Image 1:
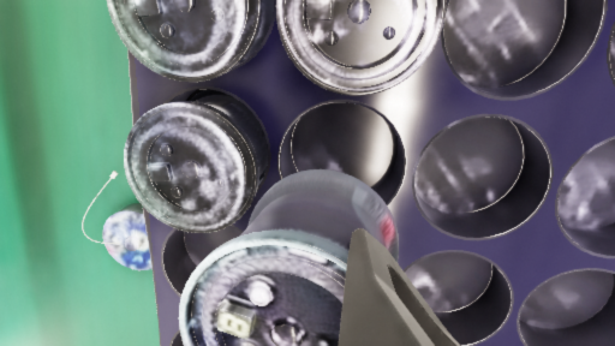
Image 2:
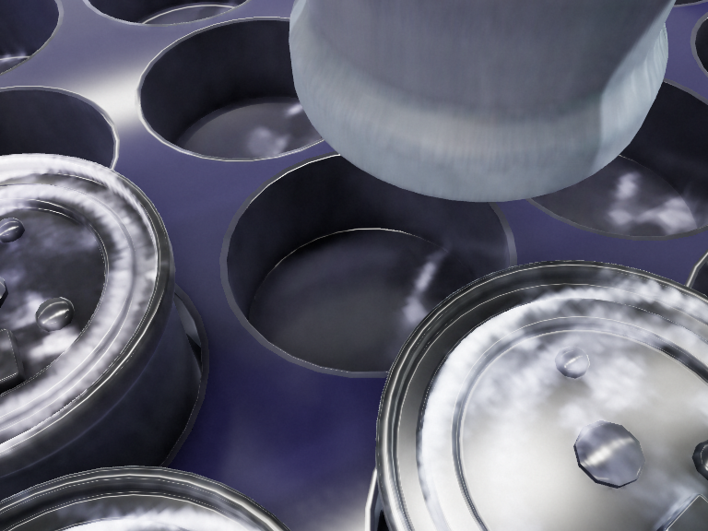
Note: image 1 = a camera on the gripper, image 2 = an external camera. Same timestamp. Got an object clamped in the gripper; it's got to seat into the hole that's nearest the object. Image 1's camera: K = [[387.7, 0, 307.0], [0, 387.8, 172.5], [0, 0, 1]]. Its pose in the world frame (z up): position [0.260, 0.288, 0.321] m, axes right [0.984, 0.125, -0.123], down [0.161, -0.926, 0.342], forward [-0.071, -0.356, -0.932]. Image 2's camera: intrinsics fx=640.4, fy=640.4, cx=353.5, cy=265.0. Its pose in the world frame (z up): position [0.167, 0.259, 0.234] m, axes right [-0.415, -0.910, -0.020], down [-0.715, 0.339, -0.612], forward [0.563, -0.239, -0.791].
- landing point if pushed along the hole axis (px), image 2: (444, 229)
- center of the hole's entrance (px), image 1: (341, 165)
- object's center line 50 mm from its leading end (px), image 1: (300, 300)
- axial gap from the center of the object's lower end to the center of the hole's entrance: 50.0 mm
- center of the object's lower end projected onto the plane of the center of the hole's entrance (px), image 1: (330, 196)
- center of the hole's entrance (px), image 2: (368, 247)
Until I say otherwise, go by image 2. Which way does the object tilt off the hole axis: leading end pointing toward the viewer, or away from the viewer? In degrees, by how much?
away, 5 deg
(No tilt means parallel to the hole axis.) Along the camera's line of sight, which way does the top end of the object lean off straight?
Toward the camera
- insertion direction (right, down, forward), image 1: [0.12, -0.34, 0.93]
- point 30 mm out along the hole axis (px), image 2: (367, 161)
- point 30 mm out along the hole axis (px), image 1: (338, 184)
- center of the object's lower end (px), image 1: (323, 238)
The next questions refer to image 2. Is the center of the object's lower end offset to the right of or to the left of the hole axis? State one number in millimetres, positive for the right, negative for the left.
+19.6
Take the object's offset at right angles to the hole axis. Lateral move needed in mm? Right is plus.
-19.6 mm
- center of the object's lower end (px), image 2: (467, 67)
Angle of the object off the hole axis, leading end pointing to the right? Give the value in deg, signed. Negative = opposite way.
-1
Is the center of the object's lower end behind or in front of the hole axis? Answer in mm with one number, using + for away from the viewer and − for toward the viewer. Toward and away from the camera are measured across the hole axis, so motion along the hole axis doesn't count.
+7.9
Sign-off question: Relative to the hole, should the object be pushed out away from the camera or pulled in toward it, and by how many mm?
In toward the camera, 7.9 mm
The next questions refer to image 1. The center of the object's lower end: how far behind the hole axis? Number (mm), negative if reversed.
+20.9
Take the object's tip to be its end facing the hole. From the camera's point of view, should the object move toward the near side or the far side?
Toward the near side.
